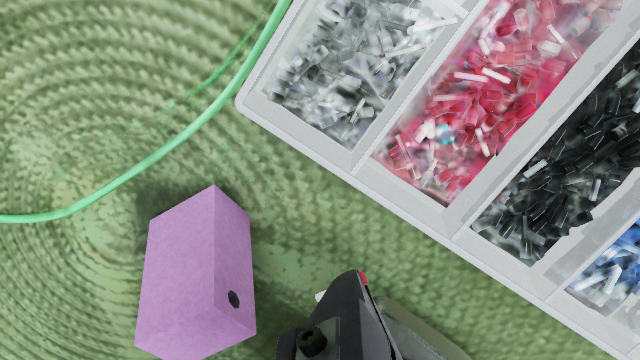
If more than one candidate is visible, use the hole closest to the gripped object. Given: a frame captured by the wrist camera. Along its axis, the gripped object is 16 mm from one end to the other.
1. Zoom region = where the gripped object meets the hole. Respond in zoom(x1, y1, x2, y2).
zoom(160, 140, 380, 360)
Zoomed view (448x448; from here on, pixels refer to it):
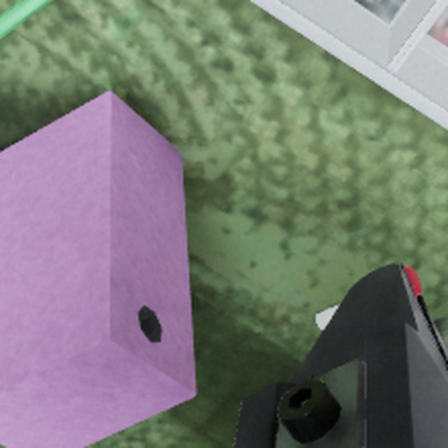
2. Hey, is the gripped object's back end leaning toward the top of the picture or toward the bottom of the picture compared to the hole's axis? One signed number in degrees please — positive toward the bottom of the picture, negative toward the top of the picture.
0
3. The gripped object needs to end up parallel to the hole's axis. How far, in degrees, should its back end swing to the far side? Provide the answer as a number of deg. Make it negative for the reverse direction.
1
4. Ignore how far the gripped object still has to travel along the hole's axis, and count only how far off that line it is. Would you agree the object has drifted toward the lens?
No
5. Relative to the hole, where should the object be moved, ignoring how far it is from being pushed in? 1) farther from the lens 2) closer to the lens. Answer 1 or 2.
2
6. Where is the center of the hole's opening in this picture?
(150, 324)
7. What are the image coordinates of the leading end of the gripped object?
(318, 323)
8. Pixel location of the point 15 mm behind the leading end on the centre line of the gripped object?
(412, 280)
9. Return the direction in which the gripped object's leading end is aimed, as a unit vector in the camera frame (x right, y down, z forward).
[-0.85, 0.45, 0.27]
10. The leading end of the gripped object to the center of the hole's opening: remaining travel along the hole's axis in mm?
18.9 mm
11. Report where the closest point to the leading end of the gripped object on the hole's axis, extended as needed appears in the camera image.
(265, 269)
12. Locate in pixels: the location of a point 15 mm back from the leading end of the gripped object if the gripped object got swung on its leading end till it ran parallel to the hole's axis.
(412, 279)
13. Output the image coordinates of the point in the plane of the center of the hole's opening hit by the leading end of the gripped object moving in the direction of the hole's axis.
(207, 374)
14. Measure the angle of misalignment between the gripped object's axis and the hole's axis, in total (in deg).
1 deg
